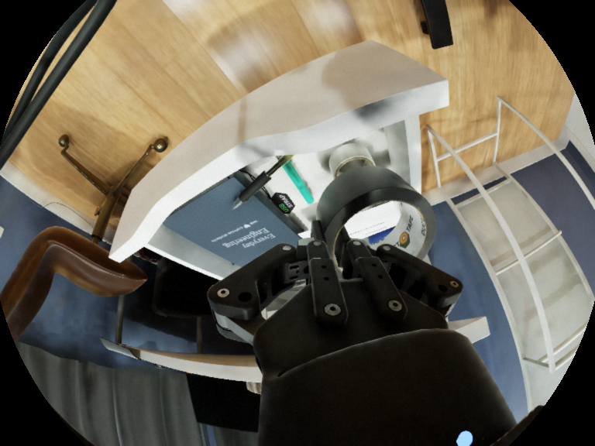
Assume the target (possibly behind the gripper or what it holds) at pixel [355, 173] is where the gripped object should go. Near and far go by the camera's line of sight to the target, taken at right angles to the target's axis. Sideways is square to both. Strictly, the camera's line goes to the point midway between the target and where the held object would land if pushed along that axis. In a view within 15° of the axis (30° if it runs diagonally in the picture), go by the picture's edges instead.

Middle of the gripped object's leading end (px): (366, 213)
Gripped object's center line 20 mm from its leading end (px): (372, 225)
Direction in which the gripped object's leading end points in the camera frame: [-0.01, -0.54, 0.84]
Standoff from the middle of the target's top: 48.4 mm
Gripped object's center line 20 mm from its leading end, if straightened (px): (372, 231)
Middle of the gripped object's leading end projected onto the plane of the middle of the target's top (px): (352, 177)
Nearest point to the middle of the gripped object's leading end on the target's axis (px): (369, 209)

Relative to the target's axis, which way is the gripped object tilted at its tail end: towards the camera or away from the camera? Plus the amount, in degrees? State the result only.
24.1° towards

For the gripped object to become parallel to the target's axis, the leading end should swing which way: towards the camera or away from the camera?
Towards

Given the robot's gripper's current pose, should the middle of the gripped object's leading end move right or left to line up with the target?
Right

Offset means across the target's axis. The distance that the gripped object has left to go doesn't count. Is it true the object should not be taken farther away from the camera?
Yes
